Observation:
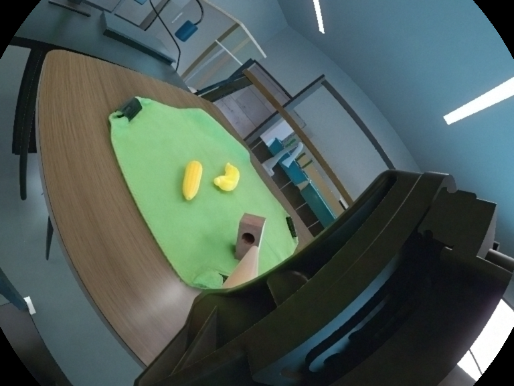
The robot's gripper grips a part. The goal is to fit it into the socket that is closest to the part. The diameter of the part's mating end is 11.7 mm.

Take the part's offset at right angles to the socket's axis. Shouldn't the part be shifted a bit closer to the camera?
No
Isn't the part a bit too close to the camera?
Yes
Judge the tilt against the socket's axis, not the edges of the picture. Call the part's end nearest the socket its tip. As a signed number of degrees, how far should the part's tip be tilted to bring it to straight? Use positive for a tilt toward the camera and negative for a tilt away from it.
-16°
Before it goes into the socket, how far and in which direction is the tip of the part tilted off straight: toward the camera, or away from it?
16° toward the camera
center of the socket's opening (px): [248, 238]
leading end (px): [255, 246]
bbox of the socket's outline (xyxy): [241, 232, 254, 244]
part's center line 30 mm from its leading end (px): [243, 278]
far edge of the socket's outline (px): [246, 243]
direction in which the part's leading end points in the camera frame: [0.27, -0.55, 0.79]
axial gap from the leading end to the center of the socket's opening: 21.3 mm
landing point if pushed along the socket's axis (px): [260, 233]
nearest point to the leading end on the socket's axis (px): [242, 252]
